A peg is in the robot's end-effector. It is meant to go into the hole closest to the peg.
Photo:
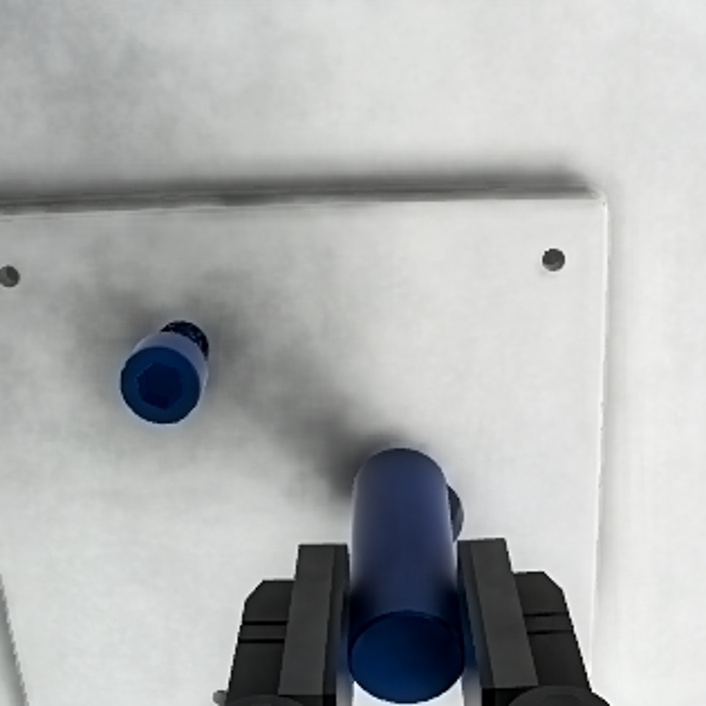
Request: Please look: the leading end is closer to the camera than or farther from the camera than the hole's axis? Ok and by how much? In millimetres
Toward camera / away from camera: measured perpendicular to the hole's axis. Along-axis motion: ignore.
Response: Closer, 6.1 mm
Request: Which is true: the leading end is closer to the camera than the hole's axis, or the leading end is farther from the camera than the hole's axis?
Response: Closer
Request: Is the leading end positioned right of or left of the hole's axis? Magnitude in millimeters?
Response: Left, 2.0 mm
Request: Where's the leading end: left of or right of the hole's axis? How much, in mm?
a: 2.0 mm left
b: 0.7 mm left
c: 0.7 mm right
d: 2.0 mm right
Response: a
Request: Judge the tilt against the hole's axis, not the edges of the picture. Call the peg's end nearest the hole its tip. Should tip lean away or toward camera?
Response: away
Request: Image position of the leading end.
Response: (400, 488)
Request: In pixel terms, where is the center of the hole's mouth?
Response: (413, 518)
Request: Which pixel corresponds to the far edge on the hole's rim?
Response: (415, 561)
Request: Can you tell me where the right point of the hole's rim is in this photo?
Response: (463, 515)
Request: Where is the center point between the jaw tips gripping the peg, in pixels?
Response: (405, 623)
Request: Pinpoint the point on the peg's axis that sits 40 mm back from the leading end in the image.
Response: (405, 622)
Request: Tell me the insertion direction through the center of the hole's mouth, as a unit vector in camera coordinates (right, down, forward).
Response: [-0.08, -0.30, 0.95]
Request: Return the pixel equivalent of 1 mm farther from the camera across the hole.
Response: 5.1
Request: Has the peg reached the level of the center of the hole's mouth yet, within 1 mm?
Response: Yes
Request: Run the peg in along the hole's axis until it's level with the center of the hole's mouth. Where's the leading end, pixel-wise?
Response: (400, 487)
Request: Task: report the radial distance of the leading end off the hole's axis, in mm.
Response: 6.4 mm
